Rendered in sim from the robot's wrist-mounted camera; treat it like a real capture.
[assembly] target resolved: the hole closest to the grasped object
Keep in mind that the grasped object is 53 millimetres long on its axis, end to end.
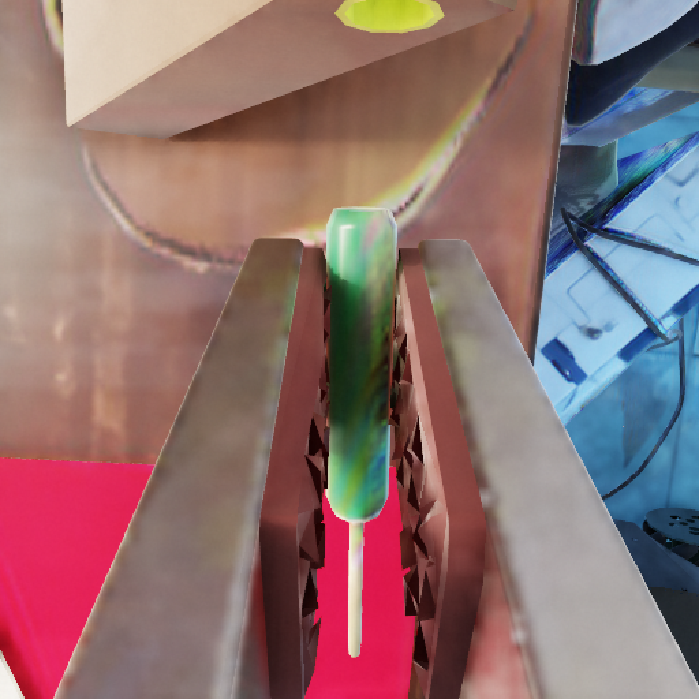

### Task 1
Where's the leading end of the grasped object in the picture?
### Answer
(361, 208)
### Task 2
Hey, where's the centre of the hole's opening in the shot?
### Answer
(389, 14)
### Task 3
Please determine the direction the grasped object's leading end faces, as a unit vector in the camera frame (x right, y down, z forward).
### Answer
[0.01, -0.96, -0.29]
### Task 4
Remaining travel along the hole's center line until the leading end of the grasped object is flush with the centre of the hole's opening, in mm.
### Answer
18.6 mm
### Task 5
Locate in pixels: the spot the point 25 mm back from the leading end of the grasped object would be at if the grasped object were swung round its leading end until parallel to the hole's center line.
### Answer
(354, 456)
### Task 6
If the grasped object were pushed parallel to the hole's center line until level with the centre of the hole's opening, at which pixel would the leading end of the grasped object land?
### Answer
(368, 5)
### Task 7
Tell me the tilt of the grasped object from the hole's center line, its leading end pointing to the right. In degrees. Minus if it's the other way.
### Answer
-1
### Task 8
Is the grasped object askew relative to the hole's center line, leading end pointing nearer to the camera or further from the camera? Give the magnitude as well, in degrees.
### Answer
Nearer, 9°
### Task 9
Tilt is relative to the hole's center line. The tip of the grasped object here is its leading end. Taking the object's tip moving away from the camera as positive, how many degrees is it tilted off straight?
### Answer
-9°
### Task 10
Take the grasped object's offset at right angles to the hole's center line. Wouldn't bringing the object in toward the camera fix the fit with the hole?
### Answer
No
